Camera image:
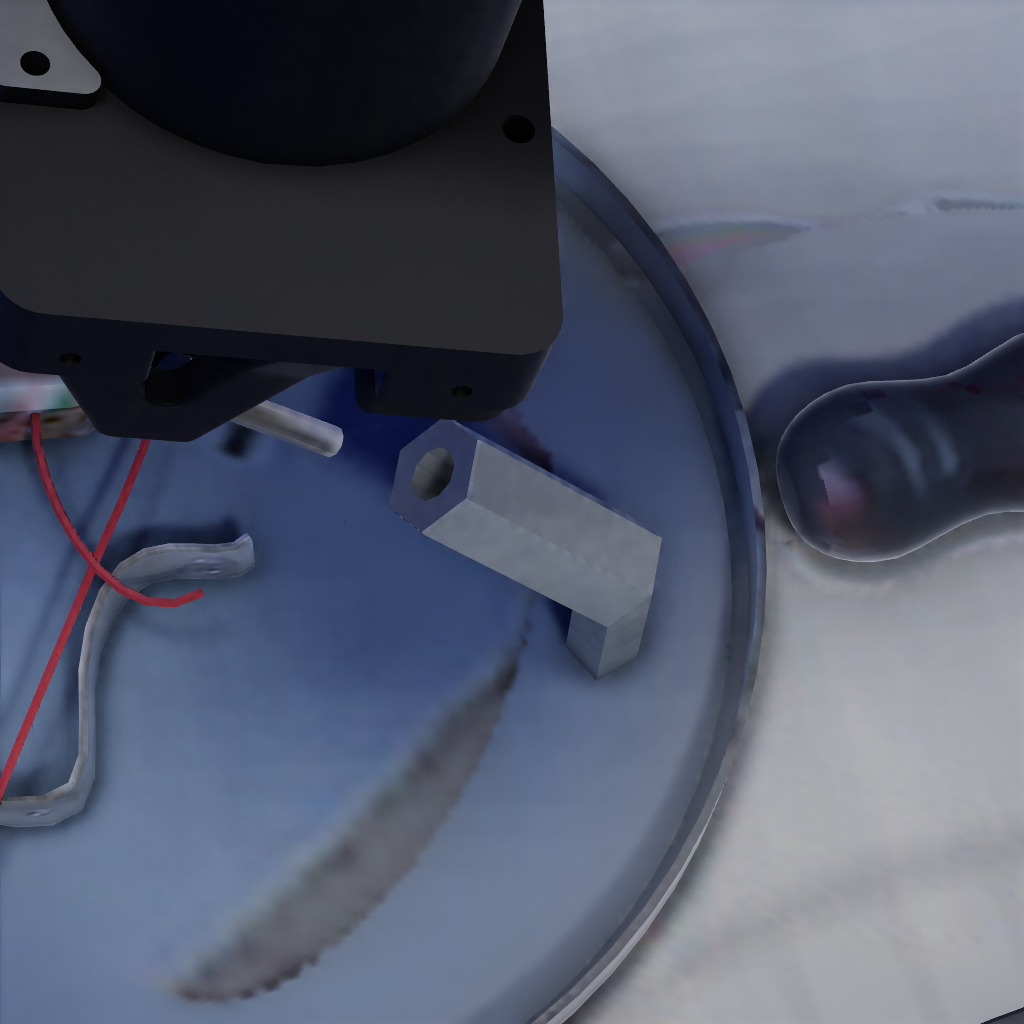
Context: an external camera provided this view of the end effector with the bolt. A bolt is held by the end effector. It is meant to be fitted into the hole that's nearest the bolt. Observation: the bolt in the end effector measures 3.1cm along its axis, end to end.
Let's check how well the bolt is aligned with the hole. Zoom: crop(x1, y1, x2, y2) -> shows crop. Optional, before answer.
crop(170, 260, 510, 600)
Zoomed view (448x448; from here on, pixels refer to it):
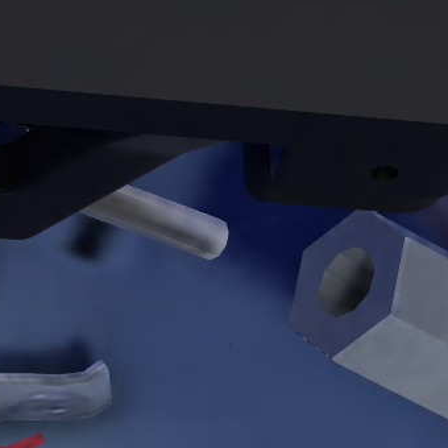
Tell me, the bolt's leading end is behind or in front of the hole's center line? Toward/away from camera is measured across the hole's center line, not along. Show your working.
Leading end at [214, 239], hole at [346, 281]
Gap along the axis ≈ 12.6 mm
Pushed straight in, it lands at [290, 278]
Its miss has a component of 50.5 px away from the viewer
Scale that way ≈ 5.78 px/mm
Offset = 50.5 / 5.78 = 8.7 mm
Final answer: Behind
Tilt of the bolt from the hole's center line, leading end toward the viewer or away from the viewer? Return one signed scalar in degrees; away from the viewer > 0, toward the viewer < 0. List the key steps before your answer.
Leading end at [214, 239]
10 mm back along its center line: [146, 214]
If it were straight, that would be at [151, 206]
The difference has a component of 1.2 px away from the viewer
At about 5.65 px/mm, that's 1.2 / 5.65 = 0.2 mm
Its rear end leans asin(0.2 / 10) = 1° that way, so its leading end points toward the viewer
Final answer: -1
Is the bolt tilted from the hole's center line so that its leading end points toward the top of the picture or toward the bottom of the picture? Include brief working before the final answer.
Leading end at [214, 239]
10 mm back along its center line: [146, 214]
If it were straight, that would be at [151, 206]
The difference has a component of 9.0 px toward the bottom of the picture
At about 9.09 px/mm, that's 9.0 / 9.09 = 1.0 mm
Its rear end leans asin(1.0 / 10) = 6° that way, so its leading end points toward the top of the picture
Final answer: Up
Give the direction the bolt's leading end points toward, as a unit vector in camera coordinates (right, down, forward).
[0.71, 0.26, 0.65]
